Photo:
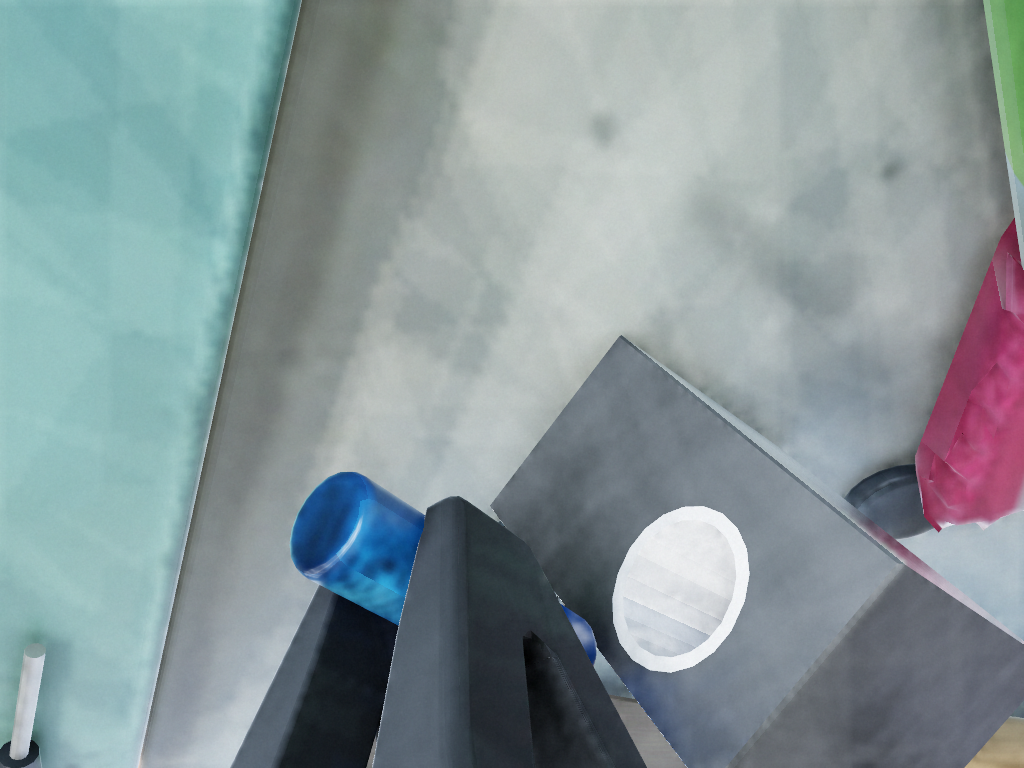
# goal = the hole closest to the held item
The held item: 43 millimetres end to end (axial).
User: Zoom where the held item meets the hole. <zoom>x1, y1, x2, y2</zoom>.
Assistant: <zoom>260, 198, 830, 768</zoom>
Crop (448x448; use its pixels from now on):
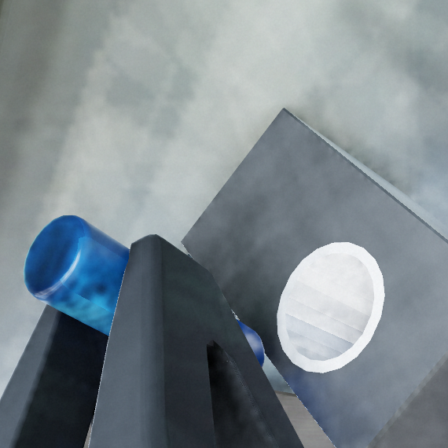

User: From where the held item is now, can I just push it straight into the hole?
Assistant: Not yet. Tilt the held item's rear end 6° toward the bottom of the picture and 7° further from the camera, pivoting on its leading end. Shift the held item 12.9 mm toward the top of the picture and 10.4 mm nearer to the camera. Then push it straight in.

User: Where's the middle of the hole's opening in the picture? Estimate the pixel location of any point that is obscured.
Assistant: (328, 305)

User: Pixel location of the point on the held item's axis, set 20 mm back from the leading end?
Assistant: (162, 320)

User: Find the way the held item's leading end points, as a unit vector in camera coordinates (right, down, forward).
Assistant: [0.55, 0.48, 0.68]

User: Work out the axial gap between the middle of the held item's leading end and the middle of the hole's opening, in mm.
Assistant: 2.0

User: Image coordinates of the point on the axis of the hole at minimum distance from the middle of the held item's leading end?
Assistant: (320, 301)
